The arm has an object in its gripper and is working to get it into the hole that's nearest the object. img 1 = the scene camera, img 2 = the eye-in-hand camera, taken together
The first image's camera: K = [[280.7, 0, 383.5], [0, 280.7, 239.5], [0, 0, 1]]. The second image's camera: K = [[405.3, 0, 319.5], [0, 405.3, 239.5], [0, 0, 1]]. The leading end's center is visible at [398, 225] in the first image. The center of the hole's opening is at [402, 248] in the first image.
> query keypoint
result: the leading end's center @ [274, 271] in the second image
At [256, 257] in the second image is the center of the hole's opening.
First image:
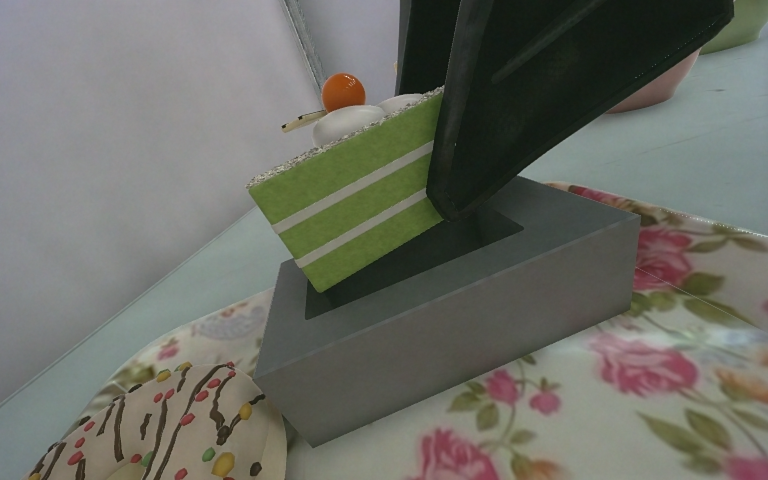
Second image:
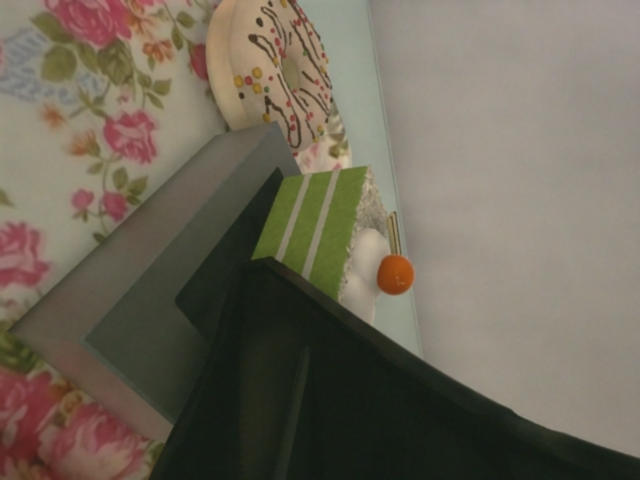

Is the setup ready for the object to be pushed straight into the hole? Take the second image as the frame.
No. Swing the object's back end 6° nearer to the camera, pivoting on its leading end. Twist it 10° clockwise, as seen from its back end. Move the object 5 mm toward the top of the picture and 2 mm nearer to the camera. Then push it straight in.
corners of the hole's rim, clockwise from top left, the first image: [308, 264], [472, 197], [527, 228], [304, 321]
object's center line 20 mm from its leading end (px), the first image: [373, 168]
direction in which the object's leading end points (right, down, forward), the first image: [0.40, 0.83, 0.40]
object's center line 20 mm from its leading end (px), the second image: [329, 271]
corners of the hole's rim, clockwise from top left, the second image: [277, 165], [310, 229], [230, 369], [172, 301]
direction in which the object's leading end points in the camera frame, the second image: [-0.91, 0.04, 0.41]
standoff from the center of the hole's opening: 6 mm
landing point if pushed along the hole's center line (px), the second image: [260, 271]
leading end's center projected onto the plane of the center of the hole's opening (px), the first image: [403, 240]
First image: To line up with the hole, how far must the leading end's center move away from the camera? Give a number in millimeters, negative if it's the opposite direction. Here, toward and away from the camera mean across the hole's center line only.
-5
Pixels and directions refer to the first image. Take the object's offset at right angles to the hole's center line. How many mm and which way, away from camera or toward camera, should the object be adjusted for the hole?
5 mm toward the camera.
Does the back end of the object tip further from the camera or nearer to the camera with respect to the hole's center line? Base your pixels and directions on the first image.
further
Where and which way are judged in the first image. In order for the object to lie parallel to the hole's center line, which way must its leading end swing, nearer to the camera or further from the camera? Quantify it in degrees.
4° further
